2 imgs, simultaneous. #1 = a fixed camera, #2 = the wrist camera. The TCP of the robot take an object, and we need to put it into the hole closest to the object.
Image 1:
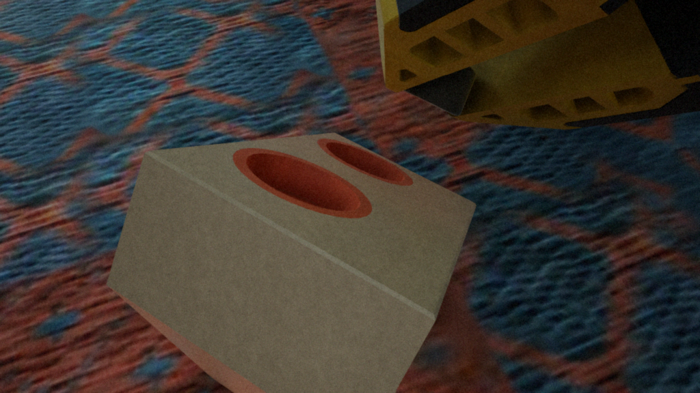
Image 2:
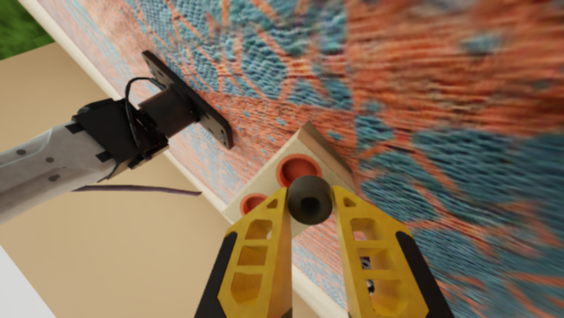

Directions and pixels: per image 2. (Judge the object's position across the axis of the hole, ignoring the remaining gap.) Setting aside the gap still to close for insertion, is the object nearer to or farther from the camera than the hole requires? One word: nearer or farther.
nearer
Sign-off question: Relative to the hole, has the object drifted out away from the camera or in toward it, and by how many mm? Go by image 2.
In toward the camera, 2 mm
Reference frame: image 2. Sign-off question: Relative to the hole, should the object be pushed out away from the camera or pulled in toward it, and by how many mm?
Out away from the camera, 2 mm
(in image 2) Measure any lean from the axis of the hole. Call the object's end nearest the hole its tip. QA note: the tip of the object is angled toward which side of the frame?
Left
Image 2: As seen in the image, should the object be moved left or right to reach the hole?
Left
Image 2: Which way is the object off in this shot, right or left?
It's off to the right.
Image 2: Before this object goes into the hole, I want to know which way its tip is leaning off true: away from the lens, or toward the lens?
Away from the lens
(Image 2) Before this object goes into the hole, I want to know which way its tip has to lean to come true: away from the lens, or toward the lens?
Toward the lens
